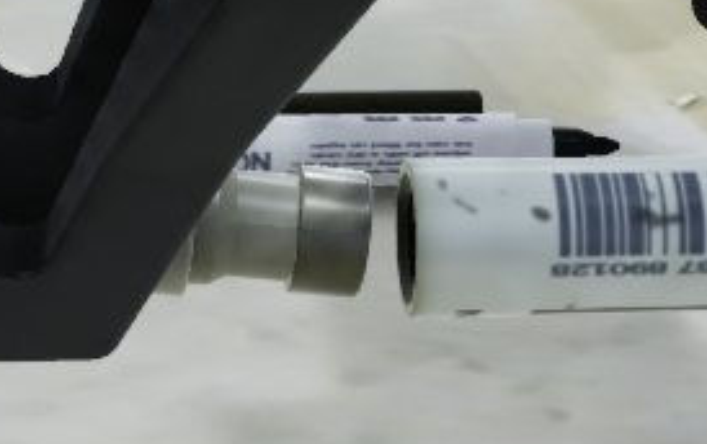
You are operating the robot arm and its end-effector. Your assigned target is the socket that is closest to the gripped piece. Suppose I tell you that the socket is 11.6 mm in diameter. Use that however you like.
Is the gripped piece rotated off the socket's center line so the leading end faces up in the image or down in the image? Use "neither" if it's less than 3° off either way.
down
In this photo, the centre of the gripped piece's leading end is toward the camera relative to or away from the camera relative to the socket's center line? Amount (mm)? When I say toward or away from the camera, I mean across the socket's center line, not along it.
0 mm
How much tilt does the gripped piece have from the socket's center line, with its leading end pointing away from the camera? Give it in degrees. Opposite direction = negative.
+1
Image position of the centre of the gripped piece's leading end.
[362, 235]
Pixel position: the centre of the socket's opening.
[406, 239]
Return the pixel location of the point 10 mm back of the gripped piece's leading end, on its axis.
[251, 224]
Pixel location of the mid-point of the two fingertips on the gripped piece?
[37, 286]
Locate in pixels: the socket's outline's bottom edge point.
[407, 306]
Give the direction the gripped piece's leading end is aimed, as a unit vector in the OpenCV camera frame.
[0.97, 0.09, 0.24]
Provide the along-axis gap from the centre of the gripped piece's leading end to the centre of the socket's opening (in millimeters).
4 mm
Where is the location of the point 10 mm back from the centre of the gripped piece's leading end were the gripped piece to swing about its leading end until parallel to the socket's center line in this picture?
[250, 237]
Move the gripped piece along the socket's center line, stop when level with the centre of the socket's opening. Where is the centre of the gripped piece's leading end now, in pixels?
[406, 234]
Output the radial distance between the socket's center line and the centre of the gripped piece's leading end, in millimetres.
1 mm
